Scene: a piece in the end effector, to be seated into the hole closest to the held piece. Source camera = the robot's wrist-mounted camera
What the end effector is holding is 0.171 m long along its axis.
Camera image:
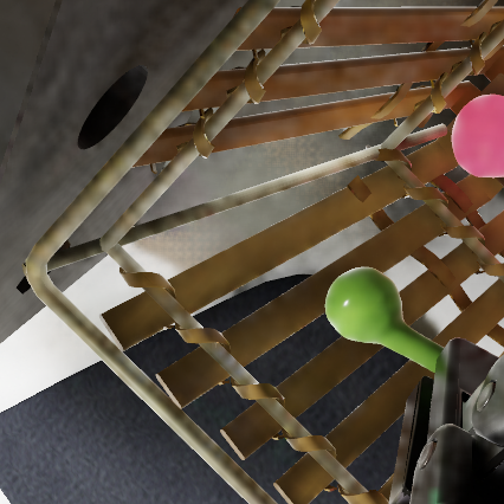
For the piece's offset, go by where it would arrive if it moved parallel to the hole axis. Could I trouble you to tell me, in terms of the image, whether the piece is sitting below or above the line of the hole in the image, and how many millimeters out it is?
Above, 3.0 mm

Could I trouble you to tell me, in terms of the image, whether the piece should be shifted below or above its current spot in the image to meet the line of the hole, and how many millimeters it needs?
Below, 3.0 mm

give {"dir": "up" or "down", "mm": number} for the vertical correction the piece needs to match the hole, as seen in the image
{"dir": "down", "mm": 3.0}

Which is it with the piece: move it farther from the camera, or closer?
Move it closer to the camera, 4.6 mm.

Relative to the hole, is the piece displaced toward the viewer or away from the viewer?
Away from the viewer

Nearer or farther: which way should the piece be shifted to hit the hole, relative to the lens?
Nearer

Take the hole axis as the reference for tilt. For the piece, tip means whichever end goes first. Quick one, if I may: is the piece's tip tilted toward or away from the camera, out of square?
Toward

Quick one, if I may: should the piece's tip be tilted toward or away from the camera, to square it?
Away

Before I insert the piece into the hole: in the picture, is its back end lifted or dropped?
Dropped

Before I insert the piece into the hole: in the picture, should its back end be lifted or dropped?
Lifted

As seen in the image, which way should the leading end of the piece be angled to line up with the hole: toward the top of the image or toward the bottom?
bottom
